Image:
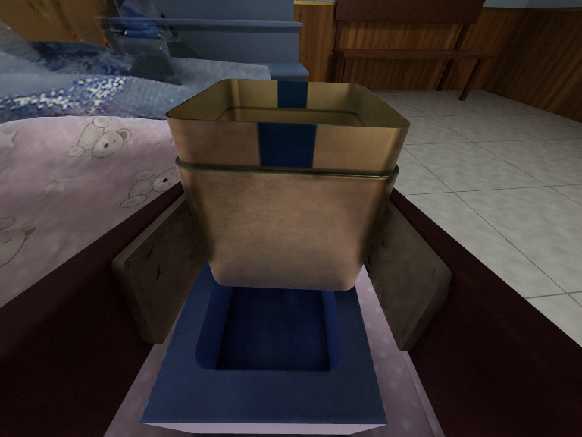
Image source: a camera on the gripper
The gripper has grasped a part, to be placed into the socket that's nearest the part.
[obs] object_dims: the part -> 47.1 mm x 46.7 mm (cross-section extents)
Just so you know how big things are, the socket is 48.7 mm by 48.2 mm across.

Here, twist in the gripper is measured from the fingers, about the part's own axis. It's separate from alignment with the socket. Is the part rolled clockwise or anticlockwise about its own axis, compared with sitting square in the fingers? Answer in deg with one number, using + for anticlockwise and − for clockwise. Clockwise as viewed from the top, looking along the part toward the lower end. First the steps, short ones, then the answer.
Across its lower end, its midline runs from [227, 233] to [346, 238]
Square in the fingers, that would run from [227, 234] to [346, 238]
So it's rolled about 1° clockwise
Answer: -1
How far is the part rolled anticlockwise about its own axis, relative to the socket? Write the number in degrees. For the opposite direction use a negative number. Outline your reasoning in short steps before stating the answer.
Across its lower end, its midline runs from [227, 233] to [346, 238]
Matched to the socket, that would run from [227, 234] to [346, 237]
So it's rolled about 2° clockwise
Answer: -2
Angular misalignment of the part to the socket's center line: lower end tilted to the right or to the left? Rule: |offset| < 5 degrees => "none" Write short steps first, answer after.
Lower end at [287, 236]
30 mm back along its center line: [289, 166]
If it were straight, that would be at [288, 169]
The difference has a component of 1.3 px to the right
At about 3.29 px/mm, that's 1.3 / 3.29 = 0.4 mm
Its top leans asin(0.4 / 30) = 1° that way, so its lower end points to the left
Answer: none
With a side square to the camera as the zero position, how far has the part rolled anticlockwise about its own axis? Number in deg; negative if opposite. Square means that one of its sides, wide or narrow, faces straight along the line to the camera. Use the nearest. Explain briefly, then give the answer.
Across its lower end, its midline runs from [227, 233] to [346, 238]
Square to the camera, that would run from [227, 234] to [346, 237]
So it's rolled about 1° clockwise
Answer: -1
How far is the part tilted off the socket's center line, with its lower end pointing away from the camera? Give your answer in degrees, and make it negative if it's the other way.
-3
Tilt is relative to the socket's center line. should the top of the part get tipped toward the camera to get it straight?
yes
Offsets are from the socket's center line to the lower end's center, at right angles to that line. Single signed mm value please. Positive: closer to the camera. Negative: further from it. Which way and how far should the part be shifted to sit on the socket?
16.3
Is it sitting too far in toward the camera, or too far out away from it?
Too far out away from it
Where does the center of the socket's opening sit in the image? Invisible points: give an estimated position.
[273, 296]
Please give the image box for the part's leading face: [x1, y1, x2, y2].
[208, 199, 359, 292]
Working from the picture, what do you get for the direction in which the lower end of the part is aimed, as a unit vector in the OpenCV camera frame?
[-0.03, 0.76, 0.65]
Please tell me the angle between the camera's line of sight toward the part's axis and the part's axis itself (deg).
45
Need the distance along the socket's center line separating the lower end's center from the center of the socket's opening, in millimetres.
16.9
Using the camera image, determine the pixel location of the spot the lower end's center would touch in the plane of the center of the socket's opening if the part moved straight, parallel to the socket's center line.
[287, 261]
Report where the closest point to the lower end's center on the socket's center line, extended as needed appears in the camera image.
[271, 272]
